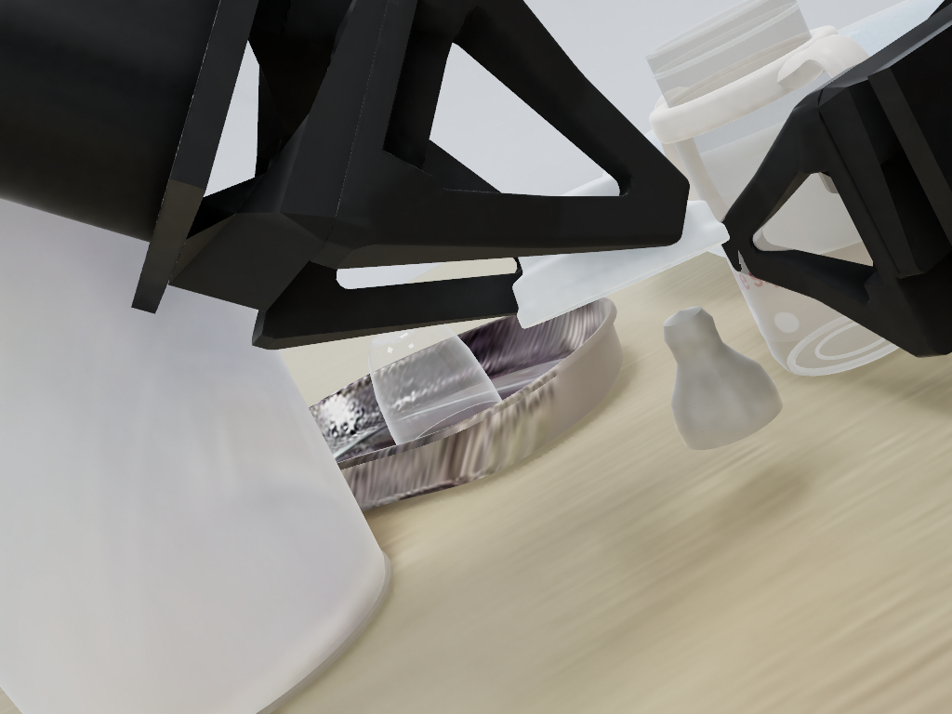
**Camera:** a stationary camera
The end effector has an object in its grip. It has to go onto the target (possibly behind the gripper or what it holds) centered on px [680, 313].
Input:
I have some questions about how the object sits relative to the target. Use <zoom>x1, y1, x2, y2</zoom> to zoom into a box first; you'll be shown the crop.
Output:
<zoom>430, 40, 770, 380</zoom>
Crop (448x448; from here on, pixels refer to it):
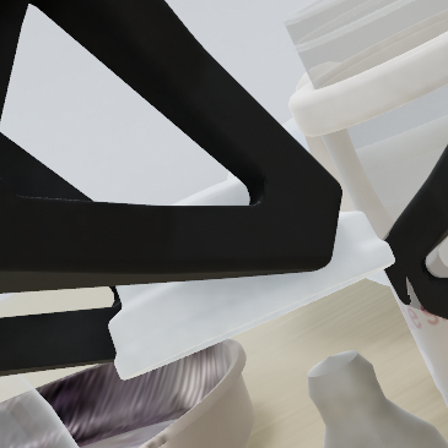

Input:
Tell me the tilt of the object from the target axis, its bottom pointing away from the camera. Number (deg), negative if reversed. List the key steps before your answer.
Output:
If it were straight, the object would be seen about 78° from end-on
It's seen about 91° from end-on
Its tail end leans 91 - 78 = 13° farther from the camera, so its bottom points closer to the camera
Answer: -13

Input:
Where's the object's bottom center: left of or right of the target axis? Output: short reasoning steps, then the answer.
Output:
Bottom at (257, 323), target at (330, 360)
Gap along the axis ≈ 11.3 mm
Pushed straight on, it lands at (285, 379)
Its miss has a component of 49.3 px left
Scale that way ≈ 5.78 px/mm
Offset = 49.3 / 5.78 = 8.5 mm
Answer: Left

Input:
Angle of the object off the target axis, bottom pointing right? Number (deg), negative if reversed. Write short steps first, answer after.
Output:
Bottom at (257, 323)
20 mm back along its center line: (212, 218)
If it were straight, that would be at (207, 221)
The difference has a component of 5.0 px right
At about 5.83 px/mm, that's 5.0 / 5.83 = 0.9 mm
Its tail end leans asin(0.9 / 20) = 3° that way, so its bottom points left
Answer: -3

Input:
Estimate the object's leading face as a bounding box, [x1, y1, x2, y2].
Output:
[123, 263, 396, 381]

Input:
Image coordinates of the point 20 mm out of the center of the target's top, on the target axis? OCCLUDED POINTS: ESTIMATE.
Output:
(281, 258)

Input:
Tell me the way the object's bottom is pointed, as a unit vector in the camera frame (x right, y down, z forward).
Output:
[0.40, 0.92, -0.01]

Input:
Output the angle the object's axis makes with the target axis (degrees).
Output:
14 degrees
